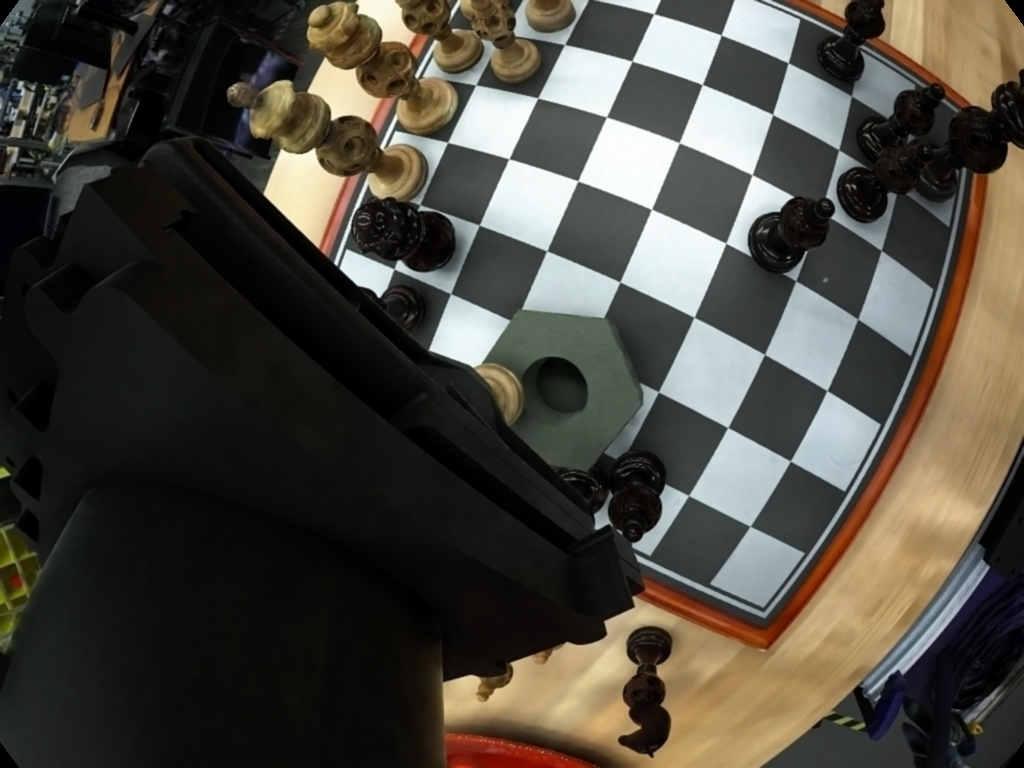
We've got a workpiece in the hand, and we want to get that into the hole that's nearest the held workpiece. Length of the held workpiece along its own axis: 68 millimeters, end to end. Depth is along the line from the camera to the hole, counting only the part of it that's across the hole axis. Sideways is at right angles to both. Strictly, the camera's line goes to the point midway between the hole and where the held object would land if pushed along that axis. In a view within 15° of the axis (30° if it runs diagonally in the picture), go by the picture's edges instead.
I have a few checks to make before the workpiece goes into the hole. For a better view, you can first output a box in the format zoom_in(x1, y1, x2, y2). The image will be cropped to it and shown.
zoom_in(360, 250, 650, 540)
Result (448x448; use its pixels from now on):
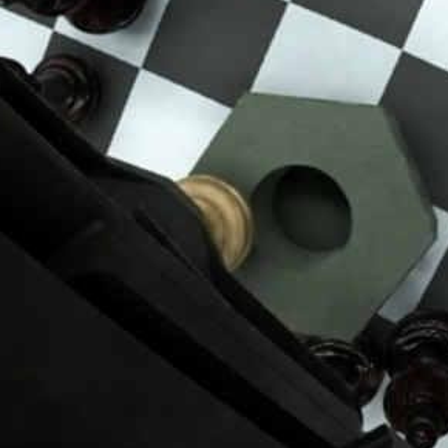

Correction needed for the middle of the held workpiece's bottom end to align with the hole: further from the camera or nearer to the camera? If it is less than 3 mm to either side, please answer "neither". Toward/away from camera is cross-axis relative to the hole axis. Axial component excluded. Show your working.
Leading end at (207, 224), hole at (298, 218)
Gap along the axis ≈ 4.7 mm
Pushed straight in, it lands at (213, 222)
Its miss has a component of 77.7 px further from the camera
Scale that way ≈ 3.43 px/mm
Offset = 77.7 / 3.43 = 22.7 mm
Final answer: Nearer
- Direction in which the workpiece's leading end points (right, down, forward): [0.30, -0.12, 0.95]
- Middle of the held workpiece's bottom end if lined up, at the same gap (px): (295, 221)
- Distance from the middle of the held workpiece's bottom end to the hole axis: 24.8 mm
